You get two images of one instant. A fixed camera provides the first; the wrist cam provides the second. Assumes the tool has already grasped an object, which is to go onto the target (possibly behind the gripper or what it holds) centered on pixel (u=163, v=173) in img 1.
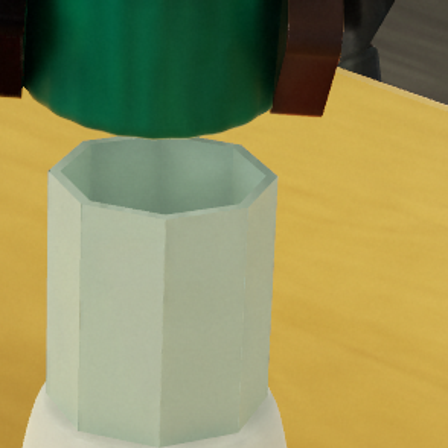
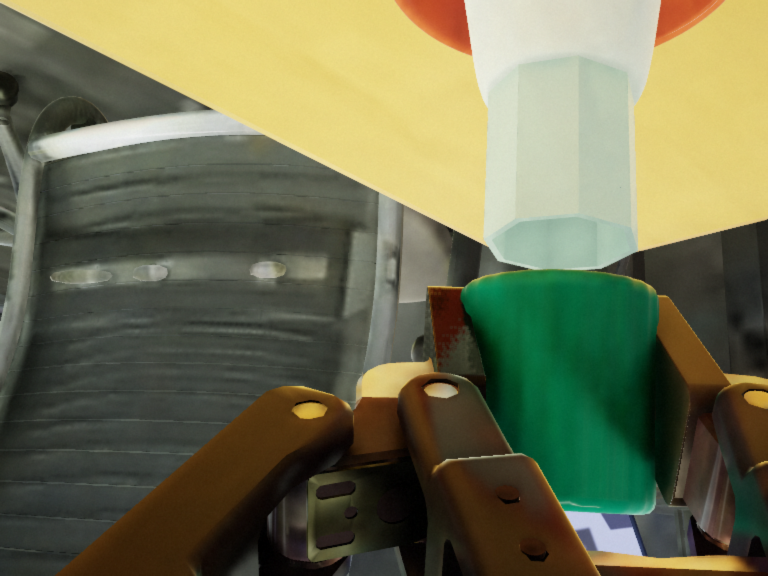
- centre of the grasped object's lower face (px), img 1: [152, 78]
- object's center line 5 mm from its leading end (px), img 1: [153, 43]
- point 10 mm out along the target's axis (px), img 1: [166, 100]
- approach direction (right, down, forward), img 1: [-0.08, 0.90, 0.43]
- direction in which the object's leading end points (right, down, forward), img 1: [-0.10, 0.83, 0.55]
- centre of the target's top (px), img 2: [560, 245]
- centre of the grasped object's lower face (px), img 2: [557, 289]
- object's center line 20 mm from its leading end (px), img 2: [555, 401]
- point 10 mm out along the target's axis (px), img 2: [560, 295]
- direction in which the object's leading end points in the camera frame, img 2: [0.06, -0.98, 0.21]
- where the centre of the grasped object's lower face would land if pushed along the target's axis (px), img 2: [557, 233]
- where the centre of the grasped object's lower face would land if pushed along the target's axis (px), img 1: [149, 156]
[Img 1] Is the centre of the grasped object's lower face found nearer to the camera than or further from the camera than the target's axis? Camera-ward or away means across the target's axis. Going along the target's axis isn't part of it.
further
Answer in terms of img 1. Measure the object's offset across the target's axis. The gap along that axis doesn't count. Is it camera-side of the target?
No.
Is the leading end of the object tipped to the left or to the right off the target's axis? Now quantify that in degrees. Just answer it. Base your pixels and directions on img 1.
1 degree left
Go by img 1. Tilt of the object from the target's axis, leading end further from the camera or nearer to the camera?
further
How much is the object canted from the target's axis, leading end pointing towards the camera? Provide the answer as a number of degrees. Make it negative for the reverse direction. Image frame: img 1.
-8
